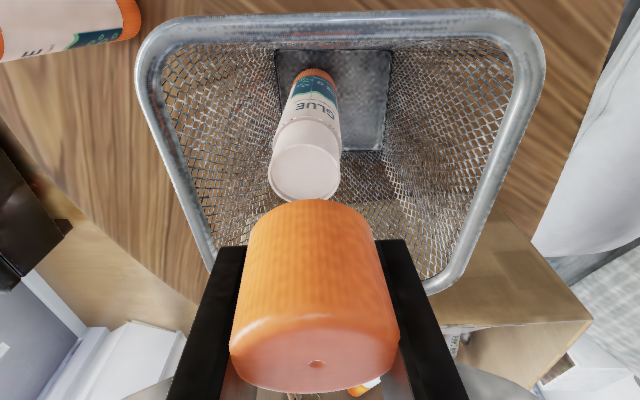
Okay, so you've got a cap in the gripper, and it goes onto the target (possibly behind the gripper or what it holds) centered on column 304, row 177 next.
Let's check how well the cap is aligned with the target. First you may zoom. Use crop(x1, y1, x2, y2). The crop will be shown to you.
crop(110, 70, 440, 400)
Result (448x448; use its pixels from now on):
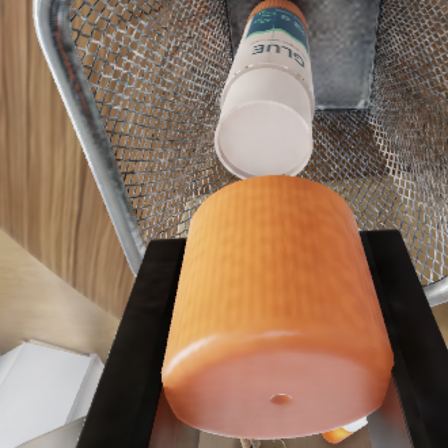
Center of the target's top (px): (263, 145)
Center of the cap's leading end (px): (273, 239)
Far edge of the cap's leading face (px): (268, 289)
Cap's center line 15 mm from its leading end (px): (277, 323)
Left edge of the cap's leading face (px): (189, 238)
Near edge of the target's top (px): (266, 99)
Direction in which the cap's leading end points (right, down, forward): [-0.06, -0.61, 0.79]
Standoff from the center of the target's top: 33 mm
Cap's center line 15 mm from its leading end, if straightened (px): (269, 322)
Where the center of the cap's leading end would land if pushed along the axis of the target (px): (279, 138)
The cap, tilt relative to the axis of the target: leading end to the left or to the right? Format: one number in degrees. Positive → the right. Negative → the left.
-4
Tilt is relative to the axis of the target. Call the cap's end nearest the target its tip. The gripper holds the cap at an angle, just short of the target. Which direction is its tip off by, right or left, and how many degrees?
Left, 4 degrees
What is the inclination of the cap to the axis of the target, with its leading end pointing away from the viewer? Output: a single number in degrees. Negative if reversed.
-1
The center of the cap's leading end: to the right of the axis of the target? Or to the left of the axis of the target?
Right
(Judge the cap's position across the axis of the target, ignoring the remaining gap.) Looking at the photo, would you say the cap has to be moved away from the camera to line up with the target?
Yes
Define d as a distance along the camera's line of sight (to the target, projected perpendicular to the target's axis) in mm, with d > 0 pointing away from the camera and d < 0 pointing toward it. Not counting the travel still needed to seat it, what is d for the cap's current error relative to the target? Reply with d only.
-2
